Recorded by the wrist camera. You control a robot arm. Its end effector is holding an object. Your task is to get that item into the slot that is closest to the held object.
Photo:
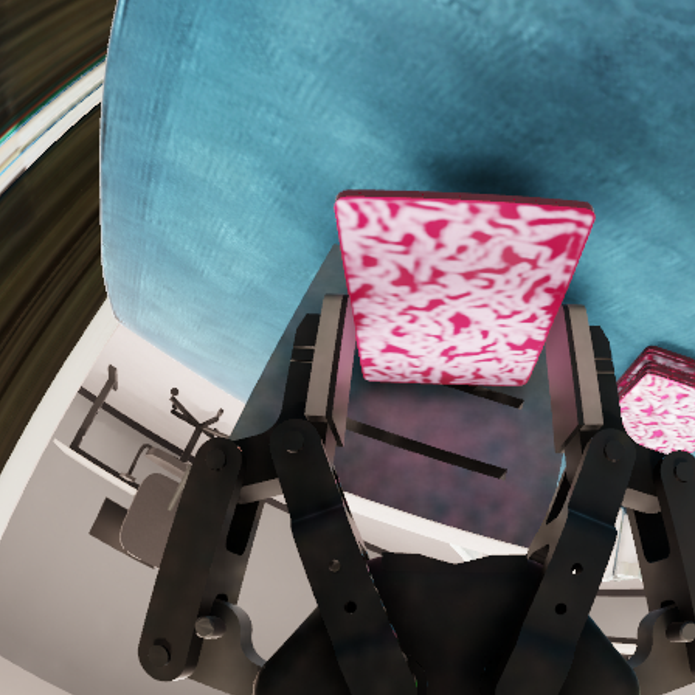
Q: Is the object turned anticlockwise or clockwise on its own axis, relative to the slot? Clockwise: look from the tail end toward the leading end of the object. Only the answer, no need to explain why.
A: anticlockwise
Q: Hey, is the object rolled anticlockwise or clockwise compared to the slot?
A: anticlockwise
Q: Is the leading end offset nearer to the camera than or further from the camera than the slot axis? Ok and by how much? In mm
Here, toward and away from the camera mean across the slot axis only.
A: nearer, 3 mm
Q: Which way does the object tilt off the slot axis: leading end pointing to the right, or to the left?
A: right
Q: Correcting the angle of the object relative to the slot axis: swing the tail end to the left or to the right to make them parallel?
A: right
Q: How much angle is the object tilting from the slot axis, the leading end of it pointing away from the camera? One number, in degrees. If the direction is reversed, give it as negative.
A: 2.1
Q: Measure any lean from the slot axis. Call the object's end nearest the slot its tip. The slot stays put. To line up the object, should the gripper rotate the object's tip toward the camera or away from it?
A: Rotate the tip 2.1° toward the camera.
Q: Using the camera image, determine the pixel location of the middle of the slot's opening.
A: (445, 380)
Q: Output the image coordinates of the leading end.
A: (445, 381)
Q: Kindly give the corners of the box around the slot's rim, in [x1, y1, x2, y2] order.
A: [366, 351, 523, 409]
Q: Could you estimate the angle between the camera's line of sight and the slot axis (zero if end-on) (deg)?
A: 28.4°
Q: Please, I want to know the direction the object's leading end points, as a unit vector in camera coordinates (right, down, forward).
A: [-0.03, 0.54, 0.84]
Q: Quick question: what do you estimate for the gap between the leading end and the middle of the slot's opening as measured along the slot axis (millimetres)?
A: 5 mm
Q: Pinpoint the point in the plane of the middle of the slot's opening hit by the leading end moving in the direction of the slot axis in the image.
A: (443, 387)
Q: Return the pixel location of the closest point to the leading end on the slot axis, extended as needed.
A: (447, 374)
